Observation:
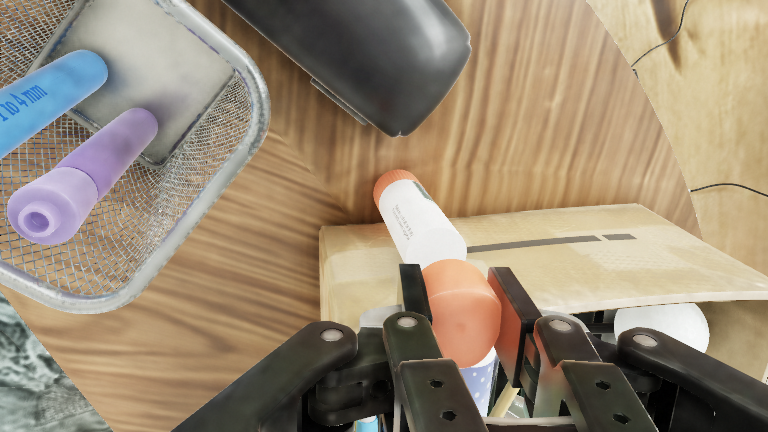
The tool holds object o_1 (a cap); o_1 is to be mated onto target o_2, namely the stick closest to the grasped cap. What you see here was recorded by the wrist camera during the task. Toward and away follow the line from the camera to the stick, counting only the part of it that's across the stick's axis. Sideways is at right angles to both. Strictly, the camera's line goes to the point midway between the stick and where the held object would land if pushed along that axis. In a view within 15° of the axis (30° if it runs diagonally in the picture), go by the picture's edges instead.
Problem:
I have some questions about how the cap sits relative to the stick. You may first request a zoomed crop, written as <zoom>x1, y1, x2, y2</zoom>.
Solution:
<zoom>330, 140, 540, 350</zoom>
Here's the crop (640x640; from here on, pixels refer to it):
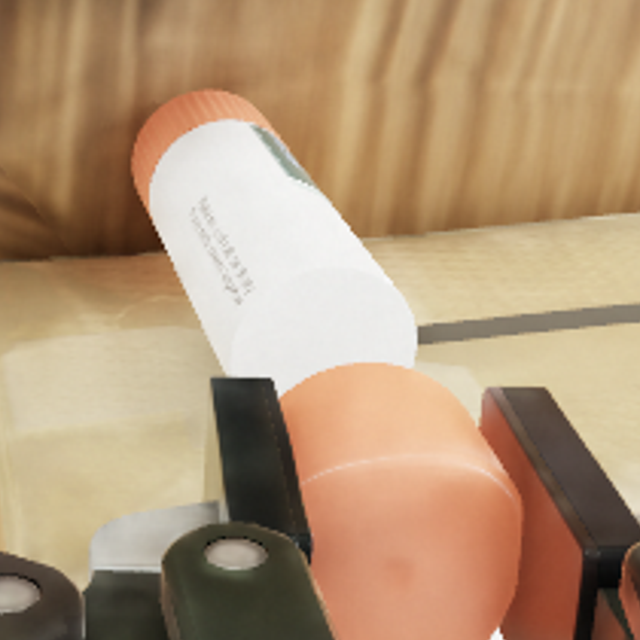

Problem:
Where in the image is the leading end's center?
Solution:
(364, 477)

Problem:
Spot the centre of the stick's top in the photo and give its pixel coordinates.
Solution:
(324, 355)

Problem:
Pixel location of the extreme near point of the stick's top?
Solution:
(280, 281)

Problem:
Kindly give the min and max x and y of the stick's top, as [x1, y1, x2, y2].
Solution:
[229, 266, 417, 439]

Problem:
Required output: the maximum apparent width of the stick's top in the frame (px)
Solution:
195

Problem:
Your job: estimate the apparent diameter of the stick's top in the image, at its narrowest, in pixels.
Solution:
165

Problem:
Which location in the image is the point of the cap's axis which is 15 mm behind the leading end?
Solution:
(383, 532)

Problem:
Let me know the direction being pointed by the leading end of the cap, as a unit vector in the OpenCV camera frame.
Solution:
[-0.01, -0.23, 0.97]

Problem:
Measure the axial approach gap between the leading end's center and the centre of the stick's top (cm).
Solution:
3.3

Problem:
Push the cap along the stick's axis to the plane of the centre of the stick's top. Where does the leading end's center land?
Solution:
(289, 346)

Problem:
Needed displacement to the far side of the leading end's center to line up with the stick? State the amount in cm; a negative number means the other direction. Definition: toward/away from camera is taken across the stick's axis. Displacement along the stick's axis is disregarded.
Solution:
0.4

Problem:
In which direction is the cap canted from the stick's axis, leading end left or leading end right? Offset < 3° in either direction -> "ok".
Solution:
right

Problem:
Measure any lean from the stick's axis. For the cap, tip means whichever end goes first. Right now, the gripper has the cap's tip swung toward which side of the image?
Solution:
Right

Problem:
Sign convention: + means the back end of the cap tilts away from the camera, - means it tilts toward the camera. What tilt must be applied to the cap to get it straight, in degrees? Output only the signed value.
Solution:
+13

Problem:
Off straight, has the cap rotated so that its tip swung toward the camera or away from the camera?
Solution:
Away from the camera
